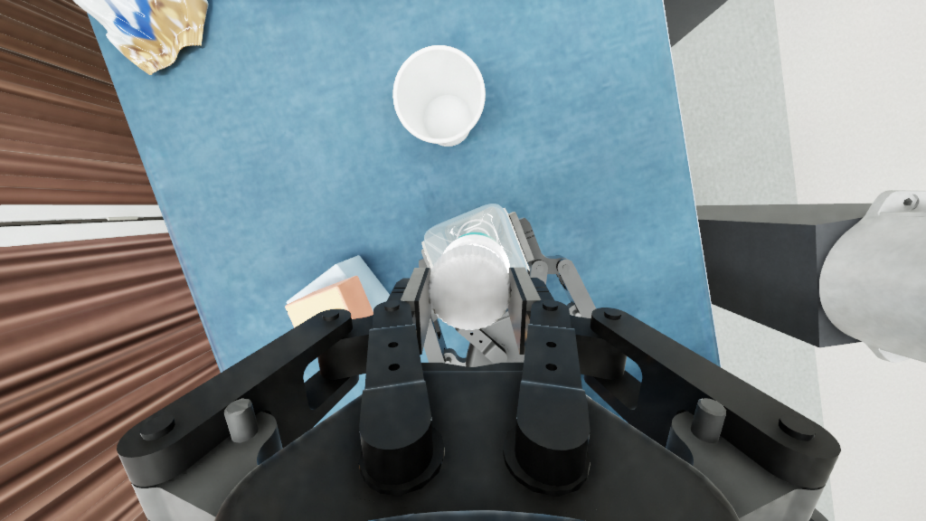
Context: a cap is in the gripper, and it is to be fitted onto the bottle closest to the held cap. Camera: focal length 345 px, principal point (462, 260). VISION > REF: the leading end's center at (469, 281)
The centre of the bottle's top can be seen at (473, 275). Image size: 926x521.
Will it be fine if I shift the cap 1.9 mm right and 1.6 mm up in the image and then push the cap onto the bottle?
Not yet. Swing the cap's rear end 11.7° up in the image, pivoting on its leading end. Then make that move, and guide it straight on.
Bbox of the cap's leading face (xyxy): [429, 243, 509, 316]
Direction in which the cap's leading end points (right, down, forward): [0.02, -0.35, 0.94]
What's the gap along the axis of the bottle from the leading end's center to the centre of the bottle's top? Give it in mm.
Hard to tell when looking along the axis: roughly 0 to 12 mm. A look from the side would settle it.
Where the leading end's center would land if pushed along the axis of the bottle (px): (469, 278)
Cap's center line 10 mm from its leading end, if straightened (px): (468, 286)
